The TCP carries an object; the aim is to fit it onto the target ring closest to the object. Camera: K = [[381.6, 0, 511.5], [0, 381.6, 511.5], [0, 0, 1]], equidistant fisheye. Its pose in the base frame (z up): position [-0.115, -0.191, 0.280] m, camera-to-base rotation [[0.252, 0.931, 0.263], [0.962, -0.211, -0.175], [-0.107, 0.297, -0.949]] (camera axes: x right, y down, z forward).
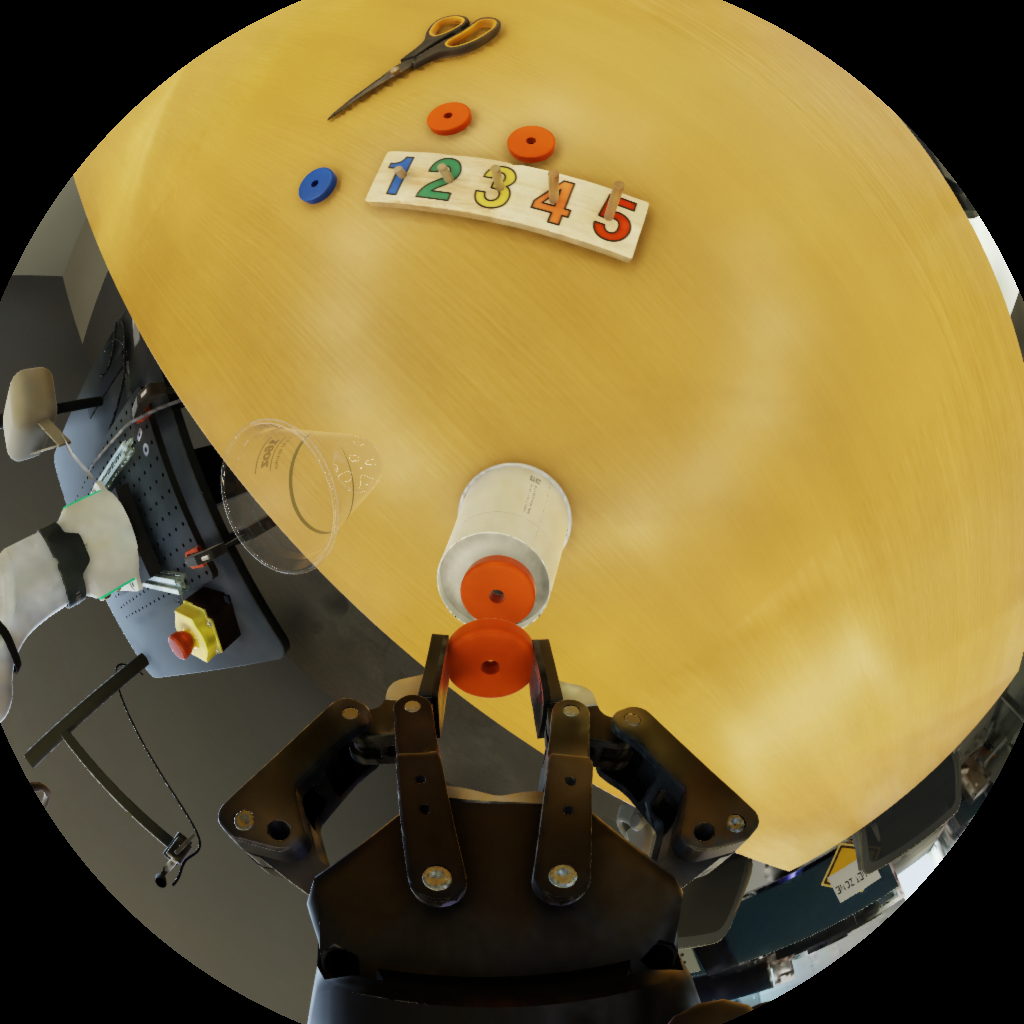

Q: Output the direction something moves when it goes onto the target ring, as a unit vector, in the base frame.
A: [0.00, 0.00, -1.00]
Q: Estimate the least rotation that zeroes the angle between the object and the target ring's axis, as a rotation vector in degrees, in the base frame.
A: [9, -3, 0]
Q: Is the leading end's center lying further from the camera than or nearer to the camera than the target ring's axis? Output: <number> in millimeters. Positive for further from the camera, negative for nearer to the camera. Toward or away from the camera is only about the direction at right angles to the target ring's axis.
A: 7.1
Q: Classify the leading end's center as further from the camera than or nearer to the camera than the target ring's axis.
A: Further
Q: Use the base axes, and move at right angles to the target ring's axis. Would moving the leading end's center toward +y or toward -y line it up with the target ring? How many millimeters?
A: 0.1 mm -y
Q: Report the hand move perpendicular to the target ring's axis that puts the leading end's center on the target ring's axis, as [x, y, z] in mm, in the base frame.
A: [-8.1, -0.1, 0.0]
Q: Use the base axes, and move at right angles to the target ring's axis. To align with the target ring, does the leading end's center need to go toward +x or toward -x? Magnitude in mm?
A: 8.1 mm -x
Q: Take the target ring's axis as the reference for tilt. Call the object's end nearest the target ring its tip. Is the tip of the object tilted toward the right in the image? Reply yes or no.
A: no
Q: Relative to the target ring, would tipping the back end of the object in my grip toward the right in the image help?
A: No
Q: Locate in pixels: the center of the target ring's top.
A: [496, 596]
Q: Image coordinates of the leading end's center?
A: [490, 652]
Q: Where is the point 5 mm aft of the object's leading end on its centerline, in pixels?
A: [490, 660]
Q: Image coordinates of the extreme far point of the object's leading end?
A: [482, 683]
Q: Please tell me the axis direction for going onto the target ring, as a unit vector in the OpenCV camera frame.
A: [0.11, -0.30, 0.95]
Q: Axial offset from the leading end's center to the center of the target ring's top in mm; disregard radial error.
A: 34.4 mm
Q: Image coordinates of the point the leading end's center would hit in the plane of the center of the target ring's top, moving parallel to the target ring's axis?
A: [501, 610]
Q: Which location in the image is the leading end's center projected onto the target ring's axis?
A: [484, 637]
